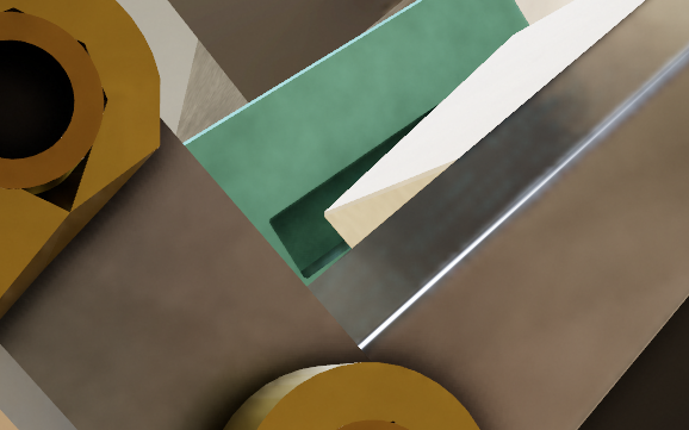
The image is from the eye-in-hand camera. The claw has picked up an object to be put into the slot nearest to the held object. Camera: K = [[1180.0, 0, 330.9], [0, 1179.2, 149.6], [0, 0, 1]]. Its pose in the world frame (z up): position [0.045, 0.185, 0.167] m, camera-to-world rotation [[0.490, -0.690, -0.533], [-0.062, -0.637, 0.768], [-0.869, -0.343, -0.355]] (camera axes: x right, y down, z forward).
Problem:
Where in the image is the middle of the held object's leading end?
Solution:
(444, 147)
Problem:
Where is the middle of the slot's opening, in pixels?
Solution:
(383, 181)
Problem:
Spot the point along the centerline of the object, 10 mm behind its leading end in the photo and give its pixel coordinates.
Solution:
(467, 137)
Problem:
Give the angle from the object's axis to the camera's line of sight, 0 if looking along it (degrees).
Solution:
28°
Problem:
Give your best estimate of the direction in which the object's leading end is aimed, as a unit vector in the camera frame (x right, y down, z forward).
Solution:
[-0.34, 0.18, 0.92]
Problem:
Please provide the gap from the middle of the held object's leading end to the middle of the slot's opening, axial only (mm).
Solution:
32.9 mm
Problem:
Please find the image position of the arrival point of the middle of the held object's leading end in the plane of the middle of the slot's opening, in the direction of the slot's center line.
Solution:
(365, 181)
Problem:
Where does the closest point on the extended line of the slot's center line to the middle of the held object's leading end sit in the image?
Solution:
(464, 147)
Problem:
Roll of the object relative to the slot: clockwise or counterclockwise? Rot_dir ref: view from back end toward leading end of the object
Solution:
Counterclockwise
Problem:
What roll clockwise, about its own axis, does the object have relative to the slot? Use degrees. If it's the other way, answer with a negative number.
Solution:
-8
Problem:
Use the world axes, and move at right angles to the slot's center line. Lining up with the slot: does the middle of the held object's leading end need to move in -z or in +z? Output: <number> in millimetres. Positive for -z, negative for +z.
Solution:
4.2
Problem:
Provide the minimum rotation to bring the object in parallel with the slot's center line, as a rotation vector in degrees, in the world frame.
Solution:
[3, 5, 5]
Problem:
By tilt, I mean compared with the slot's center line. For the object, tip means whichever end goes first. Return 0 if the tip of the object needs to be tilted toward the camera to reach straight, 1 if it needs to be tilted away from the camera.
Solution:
0
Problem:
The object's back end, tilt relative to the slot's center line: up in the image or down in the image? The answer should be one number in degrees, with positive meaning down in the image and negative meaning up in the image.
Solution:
0
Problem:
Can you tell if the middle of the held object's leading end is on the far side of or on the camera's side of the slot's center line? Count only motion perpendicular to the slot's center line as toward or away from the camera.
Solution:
Camera's side
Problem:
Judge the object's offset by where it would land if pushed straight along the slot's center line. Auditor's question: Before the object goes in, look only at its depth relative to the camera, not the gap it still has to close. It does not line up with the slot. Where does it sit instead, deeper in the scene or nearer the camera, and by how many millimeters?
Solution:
Nearer the camera, 4.2 mm
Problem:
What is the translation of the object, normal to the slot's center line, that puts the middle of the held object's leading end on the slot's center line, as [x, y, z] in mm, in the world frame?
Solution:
[0.8, 1.3, -4.2]
